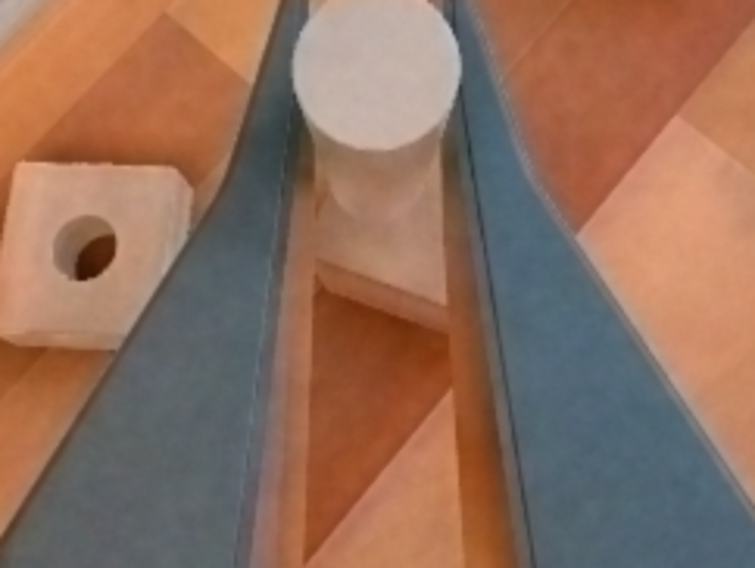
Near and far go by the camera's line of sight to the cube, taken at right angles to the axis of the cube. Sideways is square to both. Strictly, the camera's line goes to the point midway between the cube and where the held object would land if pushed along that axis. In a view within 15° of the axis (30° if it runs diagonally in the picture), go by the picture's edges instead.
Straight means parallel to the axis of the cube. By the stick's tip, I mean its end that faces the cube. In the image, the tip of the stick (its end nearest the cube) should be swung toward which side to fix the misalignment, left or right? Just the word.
right
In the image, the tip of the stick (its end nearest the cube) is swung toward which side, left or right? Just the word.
left
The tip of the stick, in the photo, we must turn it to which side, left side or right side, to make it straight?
right
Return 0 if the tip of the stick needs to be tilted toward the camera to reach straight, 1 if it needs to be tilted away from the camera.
0
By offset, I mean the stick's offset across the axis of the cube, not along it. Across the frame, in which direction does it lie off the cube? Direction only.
left
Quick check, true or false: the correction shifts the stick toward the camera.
True
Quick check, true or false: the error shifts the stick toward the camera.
False
